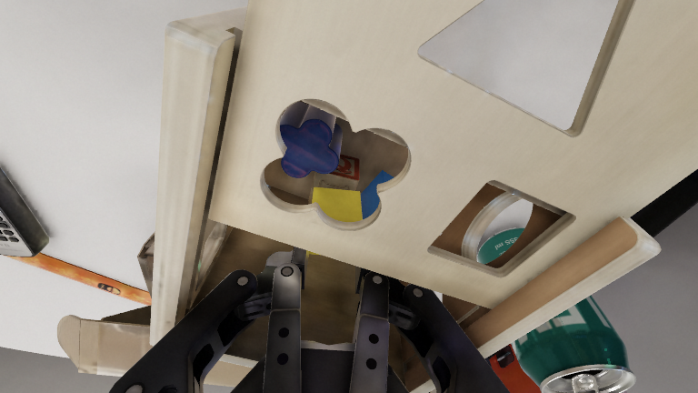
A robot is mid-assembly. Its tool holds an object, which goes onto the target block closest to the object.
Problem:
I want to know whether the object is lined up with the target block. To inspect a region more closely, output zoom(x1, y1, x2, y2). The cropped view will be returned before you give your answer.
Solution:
zoom(290, 150, 390, 250)
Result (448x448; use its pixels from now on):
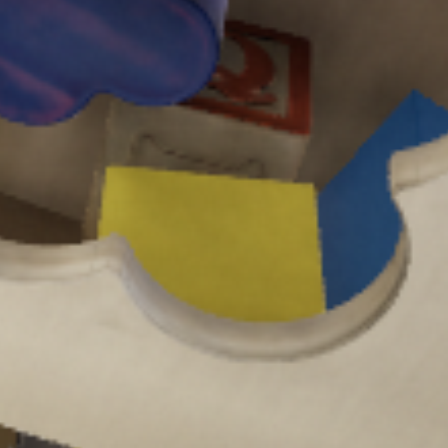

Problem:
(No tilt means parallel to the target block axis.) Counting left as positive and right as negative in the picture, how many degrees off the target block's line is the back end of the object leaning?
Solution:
-4°

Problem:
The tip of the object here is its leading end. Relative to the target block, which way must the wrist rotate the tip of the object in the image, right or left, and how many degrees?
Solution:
Right, 4 degrees

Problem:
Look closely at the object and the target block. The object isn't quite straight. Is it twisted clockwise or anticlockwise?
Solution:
anticlockwise

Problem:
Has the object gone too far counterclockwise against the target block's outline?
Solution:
Yes

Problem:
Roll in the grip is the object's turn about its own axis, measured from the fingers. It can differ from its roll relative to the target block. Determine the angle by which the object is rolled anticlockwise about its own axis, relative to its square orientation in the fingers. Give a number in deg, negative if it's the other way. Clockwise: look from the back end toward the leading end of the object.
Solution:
-2

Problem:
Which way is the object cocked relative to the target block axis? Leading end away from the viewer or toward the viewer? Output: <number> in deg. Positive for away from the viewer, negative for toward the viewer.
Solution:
-2

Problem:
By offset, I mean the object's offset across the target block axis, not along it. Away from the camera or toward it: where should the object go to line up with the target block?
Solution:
Toward it

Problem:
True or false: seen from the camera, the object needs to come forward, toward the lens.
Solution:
True
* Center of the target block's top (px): (191, 192)
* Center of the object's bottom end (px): (200, 251)
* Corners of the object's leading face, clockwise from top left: (106, 162), (315, 183), (283, 330), (94, 314)
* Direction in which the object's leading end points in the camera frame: [-0.02, -0.64, 0.77]
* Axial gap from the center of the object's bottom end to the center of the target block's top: 10 mm
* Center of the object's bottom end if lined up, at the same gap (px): (185, 230)
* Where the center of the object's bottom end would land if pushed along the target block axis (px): (204, 212)
